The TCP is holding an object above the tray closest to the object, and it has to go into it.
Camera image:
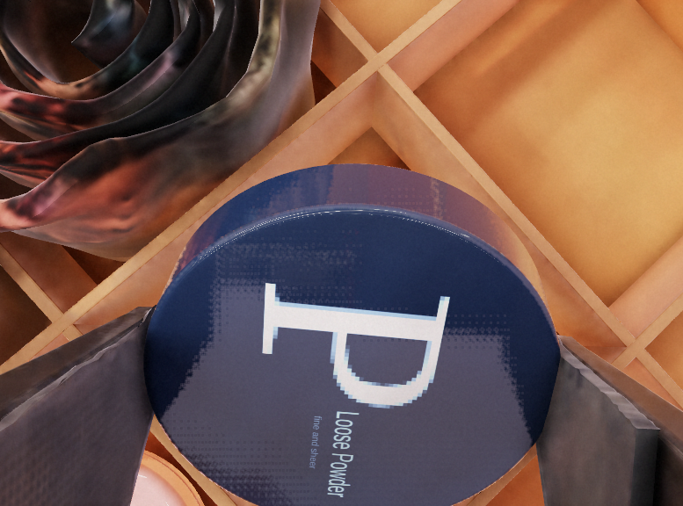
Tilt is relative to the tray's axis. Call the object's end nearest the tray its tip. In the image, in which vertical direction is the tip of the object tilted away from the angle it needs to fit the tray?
Up
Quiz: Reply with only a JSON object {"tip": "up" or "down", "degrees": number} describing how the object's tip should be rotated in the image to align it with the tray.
{"tip": "down", "degrees": 38}
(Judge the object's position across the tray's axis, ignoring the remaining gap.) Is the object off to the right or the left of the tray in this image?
The left
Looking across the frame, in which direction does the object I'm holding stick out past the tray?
To the left.
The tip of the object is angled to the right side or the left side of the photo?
It is angled to the right side.
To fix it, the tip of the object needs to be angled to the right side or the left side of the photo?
It needs to be angled to the left side.
